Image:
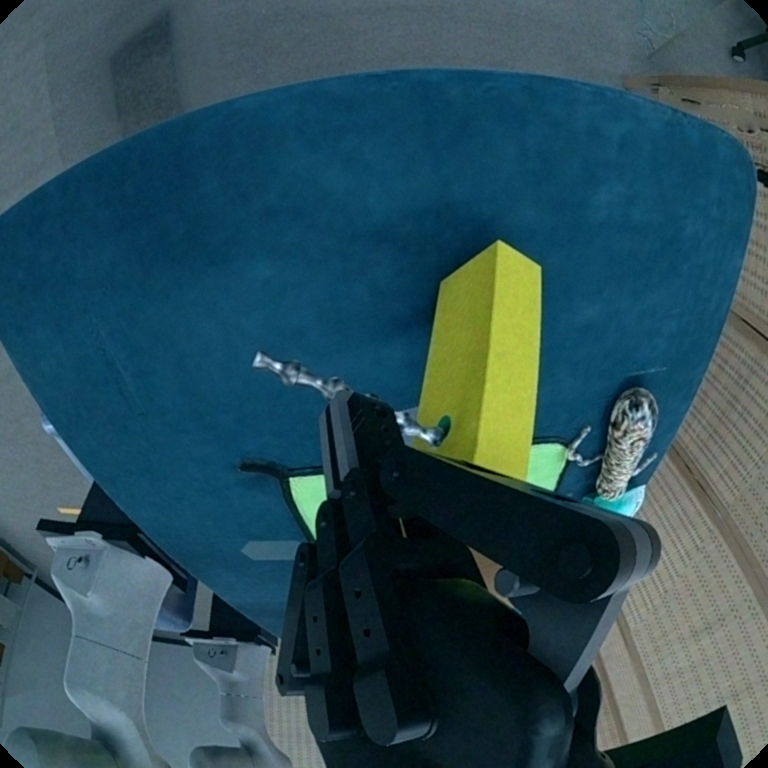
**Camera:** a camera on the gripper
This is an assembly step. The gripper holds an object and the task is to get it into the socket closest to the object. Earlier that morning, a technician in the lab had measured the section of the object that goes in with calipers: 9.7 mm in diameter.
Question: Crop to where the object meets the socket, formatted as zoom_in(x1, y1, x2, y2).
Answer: zoom_in(360, 370, 490, 500)
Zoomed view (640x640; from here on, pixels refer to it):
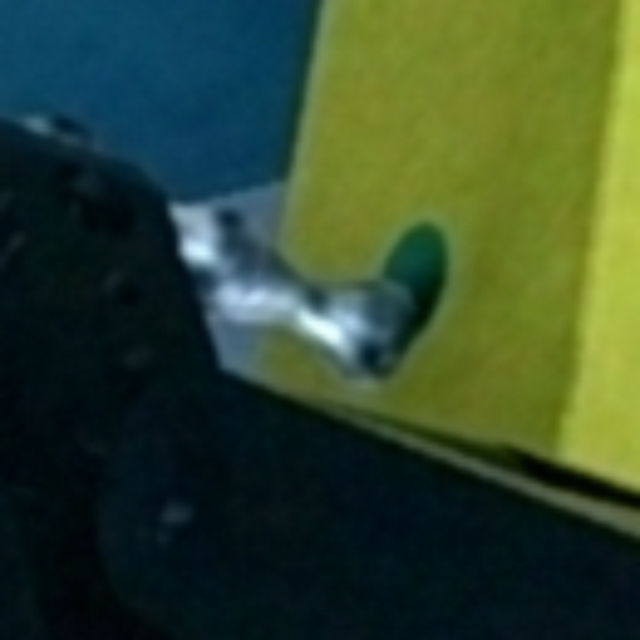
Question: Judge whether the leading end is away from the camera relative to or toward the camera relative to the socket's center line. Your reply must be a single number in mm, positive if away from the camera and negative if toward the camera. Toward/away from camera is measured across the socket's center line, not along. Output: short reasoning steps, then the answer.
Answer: Leading end at [382, 338], socket at [411, 284]
Gap along the axis ≈ 7.2 mm
Pushed straight in, it lands at [447, 355]
Its miss has a component of 54.9 px toward the camera
Scale that way ≈ 5.72 px/mm
Offset = 54.9 / 5.72 = 9.6 mm
Final answer: -9.6
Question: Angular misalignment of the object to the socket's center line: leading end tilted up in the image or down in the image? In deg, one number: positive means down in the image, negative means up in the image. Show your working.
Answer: Leading end at [382, 338]
20 mm back along its center line: [200, 261]
If it were straight, that would be at [185, 283]
The difference has a component of 25.0 px up in the image
At about 11.96 px/mm, that's 25.0 / 11.96 = 2.1 mm
Its rear end leans asin(2.1 / 20) = 6° that way, so its leading end points down in the image
Final answer: 6
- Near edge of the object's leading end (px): [413, 347]
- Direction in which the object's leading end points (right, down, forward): [0.83, 0.39, 0.40]
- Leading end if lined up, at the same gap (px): [348, 265]
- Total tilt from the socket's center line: 7°
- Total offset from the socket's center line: 11.1 mm
